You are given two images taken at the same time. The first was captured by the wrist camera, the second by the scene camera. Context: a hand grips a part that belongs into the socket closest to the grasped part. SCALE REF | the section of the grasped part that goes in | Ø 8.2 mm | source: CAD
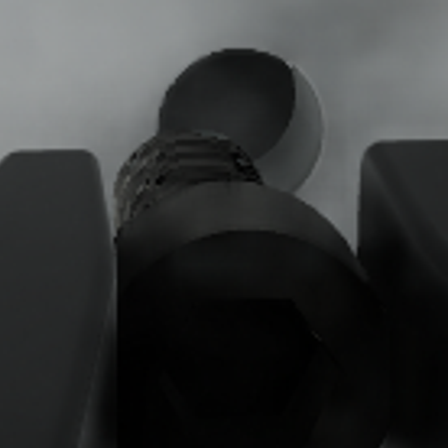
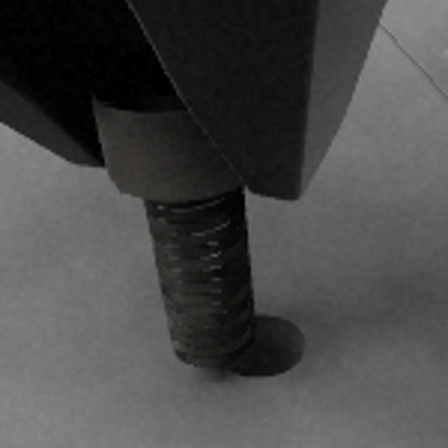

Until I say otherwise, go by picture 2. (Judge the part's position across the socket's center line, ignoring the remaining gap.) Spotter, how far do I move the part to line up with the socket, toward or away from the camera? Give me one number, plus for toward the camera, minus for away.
-1.2 mm
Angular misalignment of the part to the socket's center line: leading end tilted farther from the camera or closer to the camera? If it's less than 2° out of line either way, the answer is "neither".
neither
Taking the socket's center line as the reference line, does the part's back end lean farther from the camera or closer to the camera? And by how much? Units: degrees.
Closer, 1°
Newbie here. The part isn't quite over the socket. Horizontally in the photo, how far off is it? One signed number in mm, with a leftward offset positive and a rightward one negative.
+4.4 mm
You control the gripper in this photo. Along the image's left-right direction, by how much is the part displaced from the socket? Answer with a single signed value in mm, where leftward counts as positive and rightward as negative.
+4.4 mm
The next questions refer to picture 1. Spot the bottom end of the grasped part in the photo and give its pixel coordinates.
[187, 200]
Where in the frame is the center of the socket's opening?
[240, 130]
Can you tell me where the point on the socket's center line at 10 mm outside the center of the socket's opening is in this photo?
[264, 172]
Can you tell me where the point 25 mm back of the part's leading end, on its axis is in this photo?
[239, 352]
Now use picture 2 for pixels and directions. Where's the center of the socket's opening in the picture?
[260, 344]
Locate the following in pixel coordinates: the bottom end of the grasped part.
[213, 337]
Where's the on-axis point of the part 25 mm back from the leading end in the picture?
[181, 108]
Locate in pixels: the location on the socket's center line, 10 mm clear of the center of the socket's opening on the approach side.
[255, 265]
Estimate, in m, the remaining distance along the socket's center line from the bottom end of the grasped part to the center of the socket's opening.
0.0026 m
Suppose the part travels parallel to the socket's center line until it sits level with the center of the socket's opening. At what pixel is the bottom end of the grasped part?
[216, 356]
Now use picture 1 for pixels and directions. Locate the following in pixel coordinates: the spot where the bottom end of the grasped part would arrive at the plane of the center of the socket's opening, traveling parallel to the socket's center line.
[182, 189]
